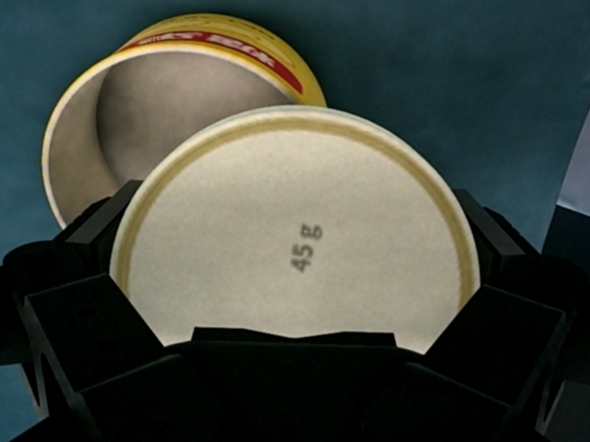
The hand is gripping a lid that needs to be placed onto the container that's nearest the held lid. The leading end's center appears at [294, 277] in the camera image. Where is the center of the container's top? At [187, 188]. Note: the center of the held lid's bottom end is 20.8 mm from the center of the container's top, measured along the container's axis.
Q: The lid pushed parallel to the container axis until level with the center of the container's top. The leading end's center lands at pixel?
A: [297, 227]
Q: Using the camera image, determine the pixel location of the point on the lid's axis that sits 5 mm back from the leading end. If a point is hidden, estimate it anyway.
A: [294, 287]
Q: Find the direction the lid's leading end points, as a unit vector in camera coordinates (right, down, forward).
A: [0.01, -0.20, 0.98]
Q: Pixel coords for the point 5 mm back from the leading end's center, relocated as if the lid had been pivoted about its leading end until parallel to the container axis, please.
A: [293, 292]
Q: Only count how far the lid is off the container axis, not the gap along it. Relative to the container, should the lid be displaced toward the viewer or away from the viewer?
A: Toward the viewer
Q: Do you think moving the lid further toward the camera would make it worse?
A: No
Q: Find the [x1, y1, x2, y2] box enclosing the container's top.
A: [41, 44, 335, 304]
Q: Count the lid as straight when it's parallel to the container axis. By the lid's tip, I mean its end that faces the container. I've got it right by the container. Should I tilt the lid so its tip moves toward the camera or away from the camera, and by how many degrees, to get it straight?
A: Tip toward the camera, 14°
